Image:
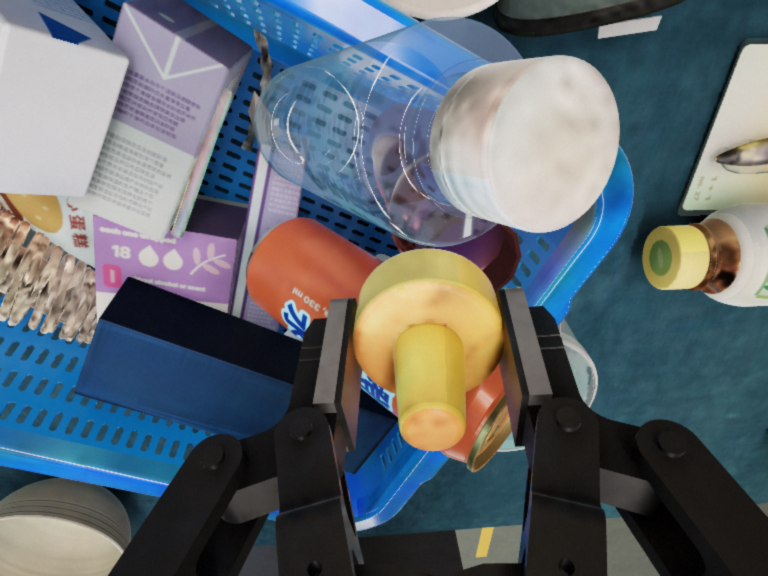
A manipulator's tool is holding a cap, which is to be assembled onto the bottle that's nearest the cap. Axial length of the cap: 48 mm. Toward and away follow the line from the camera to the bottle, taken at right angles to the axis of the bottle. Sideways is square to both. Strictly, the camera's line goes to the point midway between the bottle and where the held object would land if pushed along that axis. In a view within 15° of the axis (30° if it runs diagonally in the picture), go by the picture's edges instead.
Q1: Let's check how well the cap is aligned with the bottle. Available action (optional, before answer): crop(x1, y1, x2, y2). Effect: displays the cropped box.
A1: crop(230, 150, 560, 480)
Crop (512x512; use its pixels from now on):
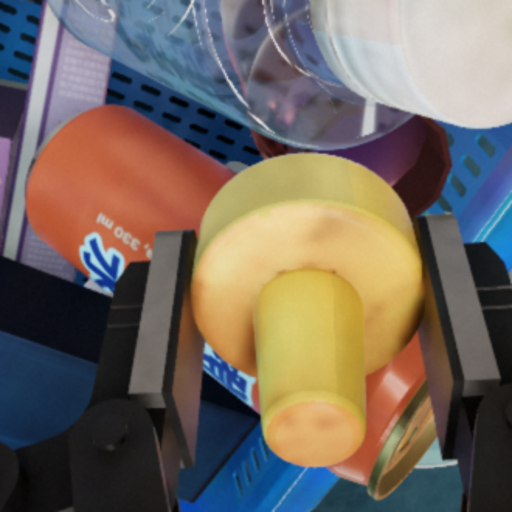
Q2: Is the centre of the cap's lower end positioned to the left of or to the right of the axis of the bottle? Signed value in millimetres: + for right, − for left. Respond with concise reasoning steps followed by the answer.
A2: Leading end at (304,243), bottle at (375,172)
Gap along the axis ≈ 27.3 mm
Pushed straight on, it lands at (286,173)
Its miss has a component of 84.0 px left
Scale that way ≈ 4.5 px/mm
Offset = 84.0 / 4.5 = 18.7 mm
So: -18.7
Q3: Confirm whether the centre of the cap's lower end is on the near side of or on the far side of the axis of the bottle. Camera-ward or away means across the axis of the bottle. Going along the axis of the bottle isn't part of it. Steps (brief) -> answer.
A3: Leading end at (304,243), bottle at (375,172)
Gap along the axis ≈ 27.3 mm
Pushed straight on, it lands at (286,173)
Its miss has a component of 29.5 px to the near side
Scale that way ≈ 3.79 px/mm
Offset = 29.5 / 3.79 = 7.8 mm
So: Near side
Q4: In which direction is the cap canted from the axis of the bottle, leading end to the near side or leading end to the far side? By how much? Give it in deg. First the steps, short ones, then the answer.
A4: Leading end at (304,243)
30 mm back along its center line: (309,349)
If it were straight, that would be at (332,350)
The difference has a component of 7.1 px to the near side
At about 4.61 px/mm, that's 7.1 / 4.61 = 1.5 mm
Its back end leans asin(1.5 / 30) = 3° that way, so its leading end points to the far side
So: 3 degrees to the far side
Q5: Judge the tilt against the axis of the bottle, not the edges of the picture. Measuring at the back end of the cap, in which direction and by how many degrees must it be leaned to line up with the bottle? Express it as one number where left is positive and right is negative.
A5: -6°
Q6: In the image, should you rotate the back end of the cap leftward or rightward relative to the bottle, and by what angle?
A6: Rightward, 6°
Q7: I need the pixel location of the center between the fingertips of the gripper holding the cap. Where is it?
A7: (306,277)
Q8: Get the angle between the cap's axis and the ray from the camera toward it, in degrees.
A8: 35
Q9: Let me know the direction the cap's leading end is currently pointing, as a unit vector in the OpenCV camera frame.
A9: [0.04, -0.53, 0.84]
